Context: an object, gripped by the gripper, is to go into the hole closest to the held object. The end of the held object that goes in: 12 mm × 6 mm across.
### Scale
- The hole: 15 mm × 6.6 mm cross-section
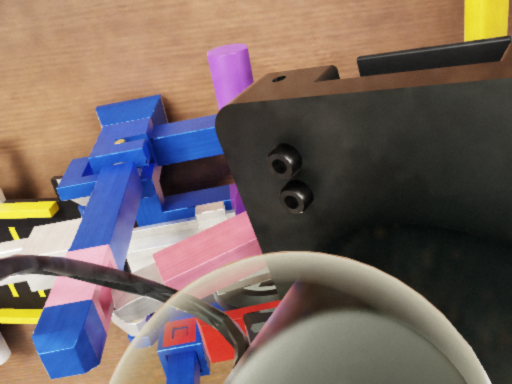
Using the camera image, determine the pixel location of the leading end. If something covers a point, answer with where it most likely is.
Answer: (115, 305)

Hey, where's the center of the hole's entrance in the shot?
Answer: (107, 288)

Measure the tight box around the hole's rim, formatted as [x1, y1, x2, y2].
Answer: [98, 259, 116, 319]

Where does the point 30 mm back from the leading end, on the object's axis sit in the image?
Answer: (222, 254)

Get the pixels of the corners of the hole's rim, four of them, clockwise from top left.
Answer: (108, 259), (116, 278), (106, 319), (98, 298)

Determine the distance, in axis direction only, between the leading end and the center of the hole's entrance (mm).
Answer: 2.2 mm

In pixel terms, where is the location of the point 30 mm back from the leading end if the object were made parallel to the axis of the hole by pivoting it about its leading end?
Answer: (231, 283)

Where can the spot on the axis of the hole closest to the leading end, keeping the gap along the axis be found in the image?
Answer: (115, 286)

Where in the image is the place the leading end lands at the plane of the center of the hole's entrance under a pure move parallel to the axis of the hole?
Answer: (107, 306)

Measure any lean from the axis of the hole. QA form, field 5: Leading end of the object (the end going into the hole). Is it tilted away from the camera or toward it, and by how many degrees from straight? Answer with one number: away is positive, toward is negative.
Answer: -9.8°

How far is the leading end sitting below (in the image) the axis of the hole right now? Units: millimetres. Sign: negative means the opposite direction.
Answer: 4.6

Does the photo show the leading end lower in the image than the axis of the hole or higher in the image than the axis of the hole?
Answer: Lower

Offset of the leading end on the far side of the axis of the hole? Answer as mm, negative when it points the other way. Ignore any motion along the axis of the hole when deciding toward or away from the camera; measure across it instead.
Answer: -2.6

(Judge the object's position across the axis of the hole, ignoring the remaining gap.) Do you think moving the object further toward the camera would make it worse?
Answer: Yes

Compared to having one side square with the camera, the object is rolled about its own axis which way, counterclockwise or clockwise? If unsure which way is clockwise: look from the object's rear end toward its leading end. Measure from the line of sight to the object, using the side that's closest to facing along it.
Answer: Counterclockwise

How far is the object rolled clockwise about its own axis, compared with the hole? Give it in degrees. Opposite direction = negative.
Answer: -0.9
